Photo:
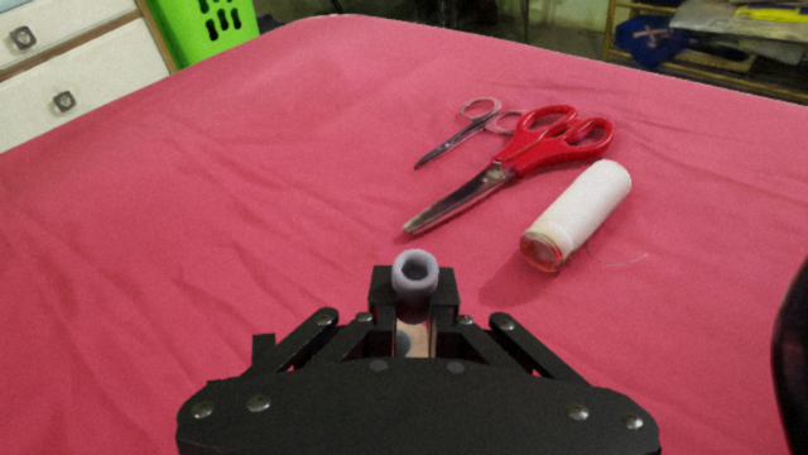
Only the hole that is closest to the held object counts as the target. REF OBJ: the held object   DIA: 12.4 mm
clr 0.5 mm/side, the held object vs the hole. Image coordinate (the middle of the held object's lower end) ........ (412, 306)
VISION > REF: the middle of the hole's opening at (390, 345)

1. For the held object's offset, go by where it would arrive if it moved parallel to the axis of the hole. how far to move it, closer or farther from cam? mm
farther, 2 mm

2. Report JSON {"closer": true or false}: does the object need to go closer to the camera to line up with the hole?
{"closer": false}

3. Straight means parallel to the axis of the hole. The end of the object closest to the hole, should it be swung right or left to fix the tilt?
It should be swung right.

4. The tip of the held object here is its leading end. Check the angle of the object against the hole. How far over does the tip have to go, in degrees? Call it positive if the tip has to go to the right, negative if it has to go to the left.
+5°

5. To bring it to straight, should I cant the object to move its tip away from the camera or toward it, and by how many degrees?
Tip toward the camera, 20°
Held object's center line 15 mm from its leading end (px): (414, 284)
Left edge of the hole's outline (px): (369, 350)
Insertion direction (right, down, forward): [0.14, 0.76, 0.63]
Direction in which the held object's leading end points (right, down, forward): [-0.02, 0.53, 0.85]
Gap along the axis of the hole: 18 mm
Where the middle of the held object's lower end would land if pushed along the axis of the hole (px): (419, 344)
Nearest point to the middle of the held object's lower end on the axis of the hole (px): (381, 308)
